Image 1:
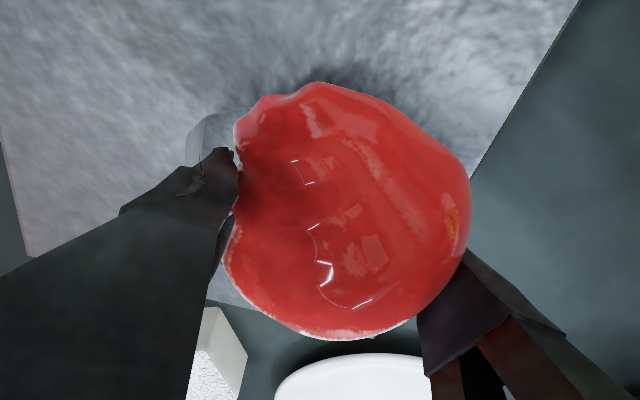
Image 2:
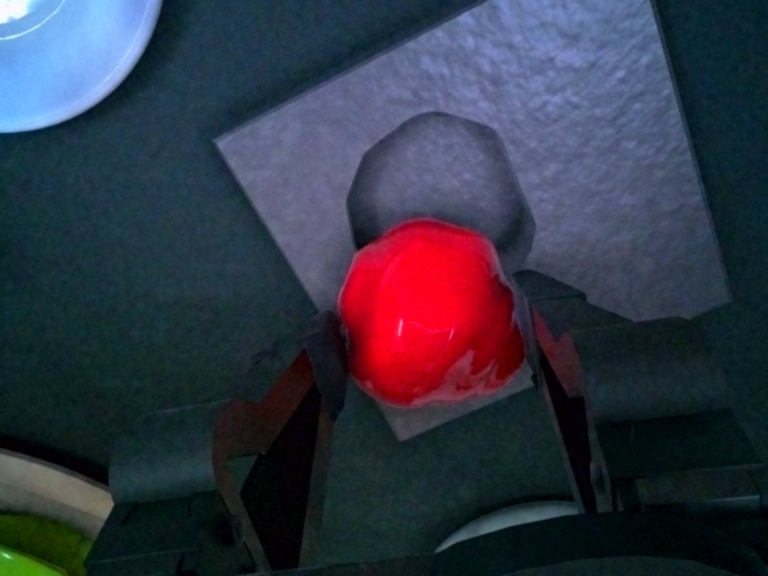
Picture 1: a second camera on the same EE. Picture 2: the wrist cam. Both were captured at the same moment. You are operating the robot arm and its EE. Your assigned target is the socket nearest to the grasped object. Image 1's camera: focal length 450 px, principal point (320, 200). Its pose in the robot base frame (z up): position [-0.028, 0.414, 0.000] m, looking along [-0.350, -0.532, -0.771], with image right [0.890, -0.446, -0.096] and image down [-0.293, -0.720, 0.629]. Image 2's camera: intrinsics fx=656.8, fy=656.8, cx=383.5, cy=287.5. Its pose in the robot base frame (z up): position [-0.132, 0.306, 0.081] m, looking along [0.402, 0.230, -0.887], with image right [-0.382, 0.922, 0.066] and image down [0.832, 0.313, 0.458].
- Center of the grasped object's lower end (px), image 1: (332, 198)
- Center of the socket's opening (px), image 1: (268, 206)
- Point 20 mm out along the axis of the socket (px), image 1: (252, 263)
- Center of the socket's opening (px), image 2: (441, 215)
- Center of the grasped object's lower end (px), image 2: (434, 312)
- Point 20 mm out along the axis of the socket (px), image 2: (453, 244)
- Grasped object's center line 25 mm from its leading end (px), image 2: (433, 363)
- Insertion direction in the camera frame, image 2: [-0.07, -0.46, 0.89]
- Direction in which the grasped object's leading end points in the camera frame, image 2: [0.07, -0.46, 0.89]
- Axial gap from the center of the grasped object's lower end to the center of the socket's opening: 1.39 cm
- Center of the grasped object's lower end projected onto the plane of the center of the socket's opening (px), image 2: (427, 289)
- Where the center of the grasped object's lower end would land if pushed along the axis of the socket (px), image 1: (336, 161)

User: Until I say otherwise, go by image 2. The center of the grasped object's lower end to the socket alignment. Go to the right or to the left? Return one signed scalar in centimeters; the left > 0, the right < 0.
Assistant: -1.02

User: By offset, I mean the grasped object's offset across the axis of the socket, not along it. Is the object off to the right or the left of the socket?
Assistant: It's off to the left.

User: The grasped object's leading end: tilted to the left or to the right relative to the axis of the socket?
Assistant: Right

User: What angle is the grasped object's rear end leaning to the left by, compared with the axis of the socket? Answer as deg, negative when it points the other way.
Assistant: 7

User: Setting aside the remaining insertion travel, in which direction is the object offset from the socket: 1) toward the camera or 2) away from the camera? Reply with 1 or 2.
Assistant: 2

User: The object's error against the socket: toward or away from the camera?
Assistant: Away

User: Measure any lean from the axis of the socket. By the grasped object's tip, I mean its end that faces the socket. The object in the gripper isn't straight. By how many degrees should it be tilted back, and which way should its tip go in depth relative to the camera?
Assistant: 3°, tip toward the camera

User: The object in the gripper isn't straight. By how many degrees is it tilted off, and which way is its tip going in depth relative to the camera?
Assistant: 3°, tip away from the camera

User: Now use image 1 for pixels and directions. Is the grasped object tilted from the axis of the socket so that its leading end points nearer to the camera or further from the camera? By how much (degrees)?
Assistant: Nearer, 4°
